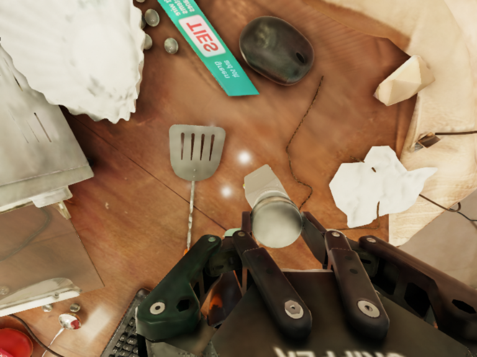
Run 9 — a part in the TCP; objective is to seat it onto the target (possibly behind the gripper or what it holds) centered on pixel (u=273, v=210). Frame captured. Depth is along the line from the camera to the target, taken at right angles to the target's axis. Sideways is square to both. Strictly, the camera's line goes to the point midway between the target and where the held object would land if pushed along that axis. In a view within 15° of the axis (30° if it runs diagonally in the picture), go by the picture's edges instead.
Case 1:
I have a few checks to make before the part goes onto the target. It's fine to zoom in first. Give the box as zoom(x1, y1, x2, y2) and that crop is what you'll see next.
zoom(220, 170, 320, 270)
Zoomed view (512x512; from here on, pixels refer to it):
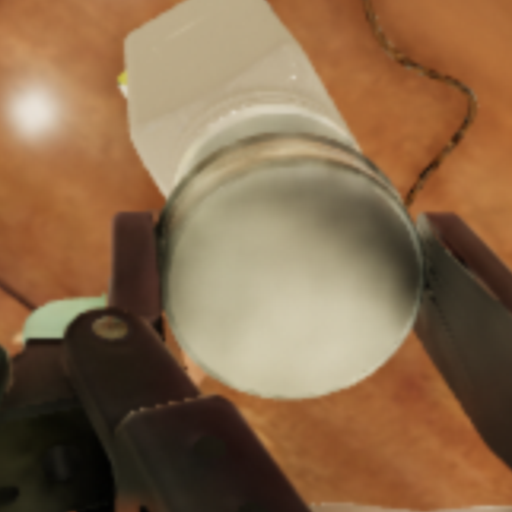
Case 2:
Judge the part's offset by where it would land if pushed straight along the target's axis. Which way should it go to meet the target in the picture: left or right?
Right
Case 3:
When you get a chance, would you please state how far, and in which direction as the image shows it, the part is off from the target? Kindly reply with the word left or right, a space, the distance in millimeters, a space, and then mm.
left 2.2 mm
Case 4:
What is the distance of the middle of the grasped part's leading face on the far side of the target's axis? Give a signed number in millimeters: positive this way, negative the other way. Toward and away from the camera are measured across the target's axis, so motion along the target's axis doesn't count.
-2.2
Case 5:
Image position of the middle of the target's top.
(274, 206)
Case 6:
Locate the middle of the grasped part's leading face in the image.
(280, 253)
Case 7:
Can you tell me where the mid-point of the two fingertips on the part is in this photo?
(275, 256)
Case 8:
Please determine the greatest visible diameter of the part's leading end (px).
261 px
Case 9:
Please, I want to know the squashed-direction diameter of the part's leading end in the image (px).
237 px
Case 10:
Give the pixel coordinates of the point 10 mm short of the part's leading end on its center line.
(292, 280)
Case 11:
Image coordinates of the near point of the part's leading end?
(233, 139)
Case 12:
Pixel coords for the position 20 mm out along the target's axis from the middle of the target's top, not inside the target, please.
(295, 256)
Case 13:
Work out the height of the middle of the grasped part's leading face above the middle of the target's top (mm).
21.2 mm
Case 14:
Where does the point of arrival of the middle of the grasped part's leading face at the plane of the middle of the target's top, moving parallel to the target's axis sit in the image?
(260, 201)
